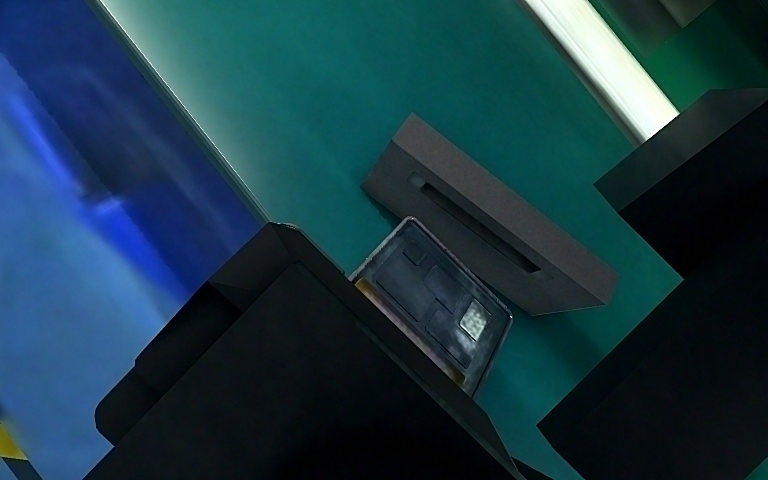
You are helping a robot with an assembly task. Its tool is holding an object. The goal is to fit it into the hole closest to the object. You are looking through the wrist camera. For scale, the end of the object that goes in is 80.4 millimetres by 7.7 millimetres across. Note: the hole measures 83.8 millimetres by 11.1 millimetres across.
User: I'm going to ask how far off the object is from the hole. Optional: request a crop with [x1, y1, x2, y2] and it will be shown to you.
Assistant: [300, 110, 590, 400]
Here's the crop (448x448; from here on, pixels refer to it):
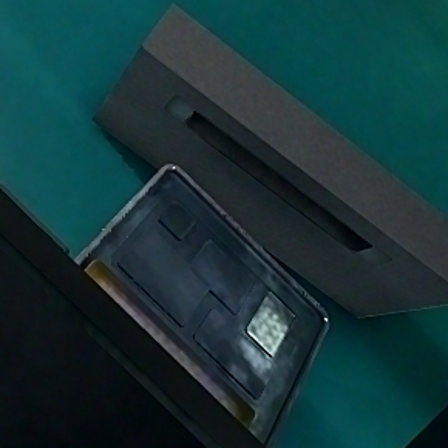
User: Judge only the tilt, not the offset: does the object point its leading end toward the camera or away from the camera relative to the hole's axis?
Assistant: away
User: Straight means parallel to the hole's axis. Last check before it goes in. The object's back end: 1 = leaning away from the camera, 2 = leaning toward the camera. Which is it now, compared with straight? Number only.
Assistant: 2
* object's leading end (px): [247, 242]
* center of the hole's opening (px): [278, 184]
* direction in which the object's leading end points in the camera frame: [0.53, -0.55, 0.64]
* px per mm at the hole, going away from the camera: 1.4
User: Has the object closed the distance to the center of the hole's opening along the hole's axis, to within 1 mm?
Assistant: no
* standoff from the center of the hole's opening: 27 mm
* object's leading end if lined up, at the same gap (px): [246, 241]
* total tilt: 19 degrees
